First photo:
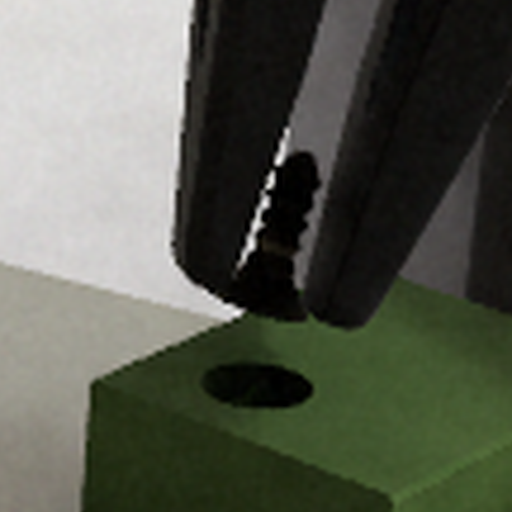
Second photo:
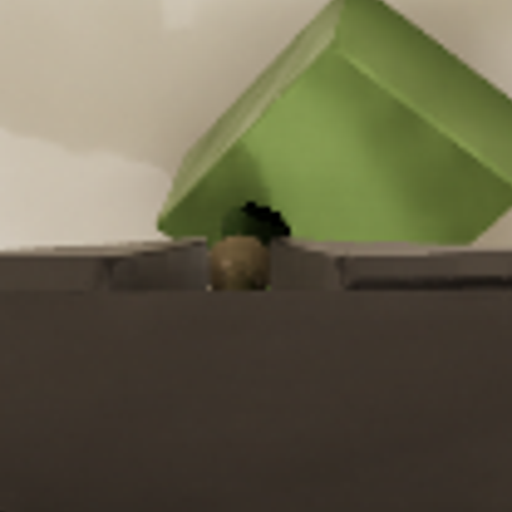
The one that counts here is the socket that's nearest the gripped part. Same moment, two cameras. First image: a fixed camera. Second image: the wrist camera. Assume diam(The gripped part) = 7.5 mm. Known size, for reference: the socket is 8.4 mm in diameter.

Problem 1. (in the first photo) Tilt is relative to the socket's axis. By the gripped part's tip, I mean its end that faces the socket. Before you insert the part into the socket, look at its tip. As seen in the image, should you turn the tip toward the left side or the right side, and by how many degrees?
The right side, 12 degrees
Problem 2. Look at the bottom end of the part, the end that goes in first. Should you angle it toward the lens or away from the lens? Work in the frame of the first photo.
away
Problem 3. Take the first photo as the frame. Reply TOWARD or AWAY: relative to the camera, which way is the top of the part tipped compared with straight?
AWAY
